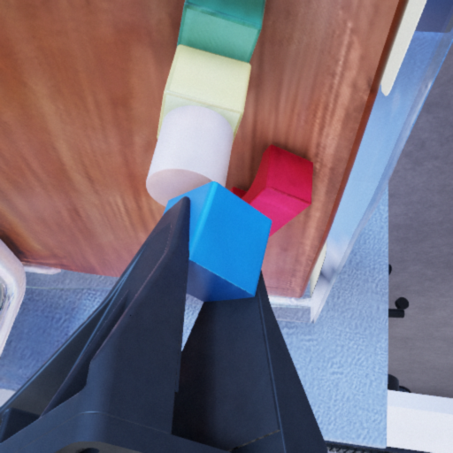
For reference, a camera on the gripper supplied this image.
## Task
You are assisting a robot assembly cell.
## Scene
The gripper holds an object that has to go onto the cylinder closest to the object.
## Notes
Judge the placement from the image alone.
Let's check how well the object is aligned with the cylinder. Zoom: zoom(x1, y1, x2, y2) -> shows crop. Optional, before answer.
zoom(50, 60, 320, 330)
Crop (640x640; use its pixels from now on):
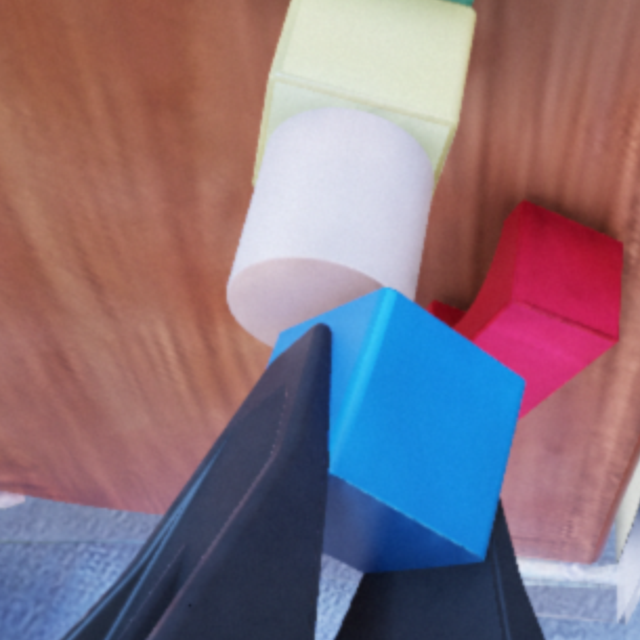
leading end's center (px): (400, 356)
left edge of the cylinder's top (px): (224, 296)
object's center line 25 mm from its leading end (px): (355, 503)
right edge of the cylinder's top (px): (409, 333)
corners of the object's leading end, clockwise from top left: (275, 332), (388, 282), (531, 382), (410, 416)
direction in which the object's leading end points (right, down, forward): [0.25, -0.86, 0.44]
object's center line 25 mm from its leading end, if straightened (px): (375, 503)
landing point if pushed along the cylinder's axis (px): (404, 338)
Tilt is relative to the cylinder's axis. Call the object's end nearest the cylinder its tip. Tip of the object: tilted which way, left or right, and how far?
6.2° to the right
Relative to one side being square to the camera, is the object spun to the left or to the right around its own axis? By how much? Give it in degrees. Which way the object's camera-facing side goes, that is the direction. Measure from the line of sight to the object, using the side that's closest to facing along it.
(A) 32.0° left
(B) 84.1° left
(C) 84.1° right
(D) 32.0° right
D
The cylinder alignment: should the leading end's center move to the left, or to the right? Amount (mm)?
left, 14 mm
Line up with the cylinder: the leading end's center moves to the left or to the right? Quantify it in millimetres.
left, 14 mm
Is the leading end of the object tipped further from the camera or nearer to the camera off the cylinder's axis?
nearer
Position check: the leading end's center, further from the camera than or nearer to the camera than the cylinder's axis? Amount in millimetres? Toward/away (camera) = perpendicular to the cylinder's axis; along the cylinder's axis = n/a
further, 2 mm
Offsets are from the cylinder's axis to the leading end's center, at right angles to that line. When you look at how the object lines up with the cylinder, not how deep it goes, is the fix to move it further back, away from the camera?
No
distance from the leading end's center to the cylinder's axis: 14 mm
